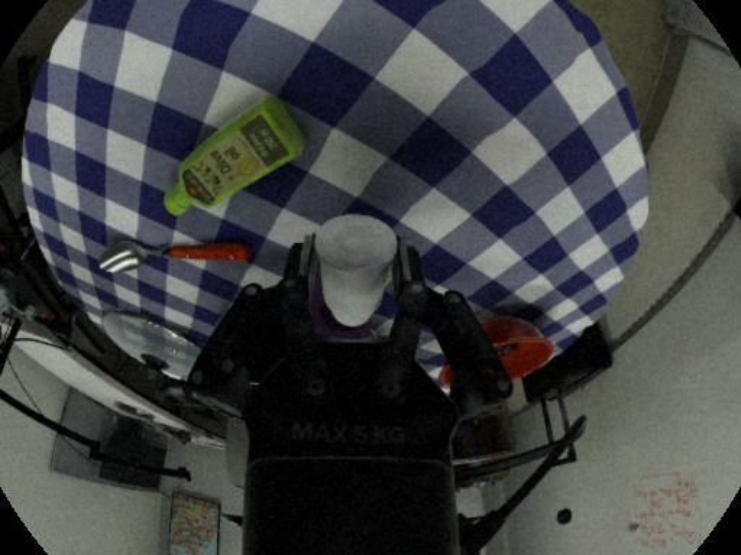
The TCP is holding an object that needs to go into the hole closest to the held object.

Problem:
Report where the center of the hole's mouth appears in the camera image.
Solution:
[341, 312]
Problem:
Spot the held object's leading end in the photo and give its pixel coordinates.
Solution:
[352, 310]
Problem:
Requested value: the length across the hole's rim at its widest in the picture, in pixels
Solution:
43
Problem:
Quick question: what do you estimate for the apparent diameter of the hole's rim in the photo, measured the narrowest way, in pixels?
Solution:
35
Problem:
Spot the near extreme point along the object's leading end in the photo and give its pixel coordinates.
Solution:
[347, 326]
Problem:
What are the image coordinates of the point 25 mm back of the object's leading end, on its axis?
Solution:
[353, 289]
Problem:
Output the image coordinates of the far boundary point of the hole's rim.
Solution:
[346, 296]
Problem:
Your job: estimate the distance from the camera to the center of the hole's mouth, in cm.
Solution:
25.7 cm
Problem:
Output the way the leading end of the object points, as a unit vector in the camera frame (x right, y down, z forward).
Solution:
[-0.08, 0.65, 0.76]
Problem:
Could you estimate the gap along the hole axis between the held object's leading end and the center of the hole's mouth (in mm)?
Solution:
37
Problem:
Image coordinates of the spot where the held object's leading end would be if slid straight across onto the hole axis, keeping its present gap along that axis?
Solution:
[348, 287]
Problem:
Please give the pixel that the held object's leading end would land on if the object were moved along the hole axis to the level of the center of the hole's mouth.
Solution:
[343, 334]
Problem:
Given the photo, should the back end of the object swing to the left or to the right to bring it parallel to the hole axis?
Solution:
right
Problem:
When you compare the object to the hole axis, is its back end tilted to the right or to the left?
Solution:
left
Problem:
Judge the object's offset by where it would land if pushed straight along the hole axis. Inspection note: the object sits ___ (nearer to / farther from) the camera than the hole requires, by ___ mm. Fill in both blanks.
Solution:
Nearer to, 20 mm
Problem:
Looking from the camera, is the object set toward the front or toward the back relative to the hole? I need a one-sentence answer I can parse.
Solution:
It is set toward the front.
